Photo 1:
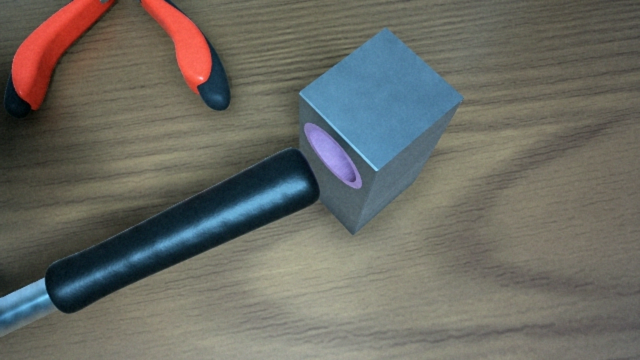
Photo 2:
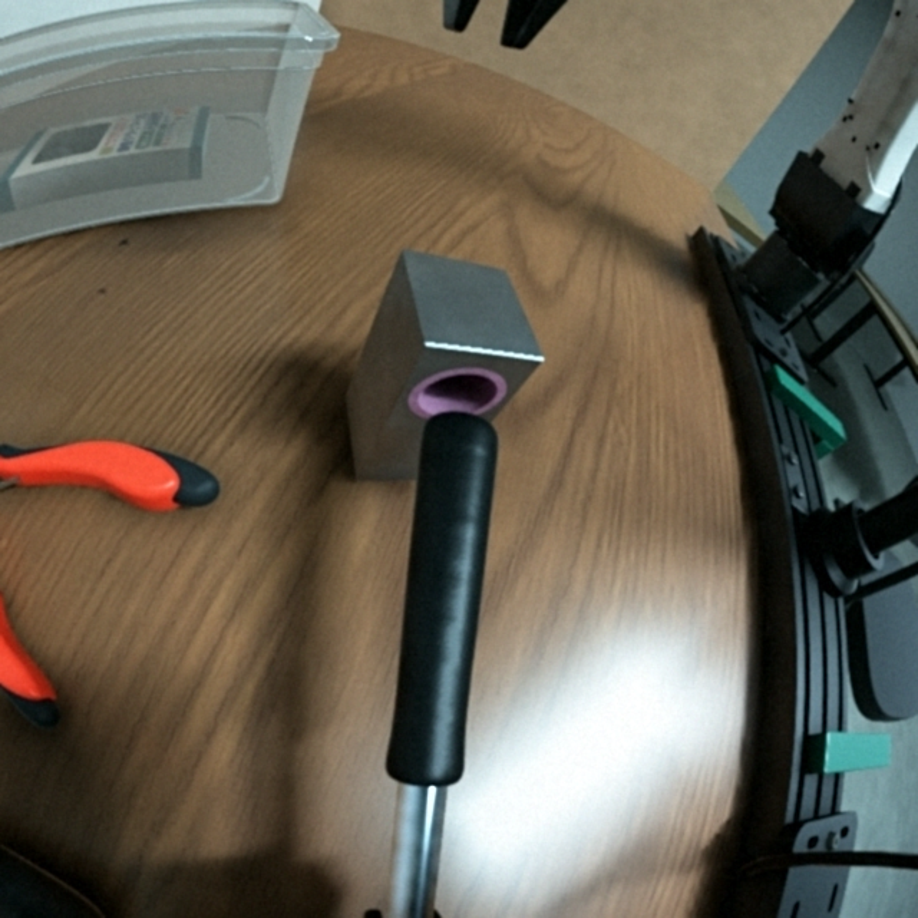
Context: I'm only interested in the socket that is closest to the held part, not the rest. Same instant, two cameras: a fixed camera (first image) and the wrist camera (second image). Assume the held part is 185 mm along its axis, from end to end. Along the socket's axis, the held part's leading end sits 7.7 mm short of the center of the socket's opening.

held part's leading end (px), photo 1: (312, 170)
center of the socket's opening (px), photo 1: (332, 156)
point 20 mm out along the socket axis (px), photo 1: (282, 195)
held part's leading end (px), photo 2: (462, 422)
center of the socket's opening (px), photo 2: (458, 396)
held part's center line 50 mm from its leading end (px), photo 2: (439, 626)
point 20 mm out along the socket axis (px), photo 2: (476, 464)
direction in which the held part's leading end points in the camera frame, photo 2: [0.10, -0.89, 0.44]
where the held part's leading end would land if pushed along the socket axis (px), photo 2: (455, 397)
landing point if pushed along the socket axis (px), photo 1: (330, 155)
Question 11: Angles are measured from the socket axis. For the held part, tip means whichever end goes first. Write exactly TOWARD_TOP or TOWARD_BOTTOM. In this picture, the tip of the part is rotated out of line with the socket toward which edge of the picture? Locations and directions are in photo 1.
TOWARD_BOTTOM
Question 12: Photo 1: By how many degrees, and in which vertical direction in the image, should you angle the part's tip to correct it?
14° up
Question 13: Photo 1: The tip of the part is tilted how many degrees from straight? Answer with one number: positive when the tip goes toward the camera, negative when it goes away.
+12°
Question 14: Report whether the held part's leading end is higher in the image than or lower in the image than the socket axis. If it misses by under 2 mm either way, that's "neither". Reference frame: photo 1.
neither
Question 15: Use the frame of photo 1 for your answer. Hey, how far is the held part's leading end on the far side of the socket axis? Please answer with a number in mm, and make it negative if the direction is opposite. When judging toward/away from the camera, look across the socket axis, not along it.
0.7
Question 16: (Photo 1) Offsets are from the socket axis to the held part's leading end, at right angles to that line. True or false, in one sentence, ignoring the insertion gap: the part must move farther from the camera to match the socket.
False, it must not move farther from the camera.
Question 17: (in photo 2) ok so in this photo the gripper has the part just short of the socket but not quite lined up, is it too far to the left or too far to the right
too far to the left
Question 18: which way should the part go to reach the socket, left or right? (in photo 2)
right
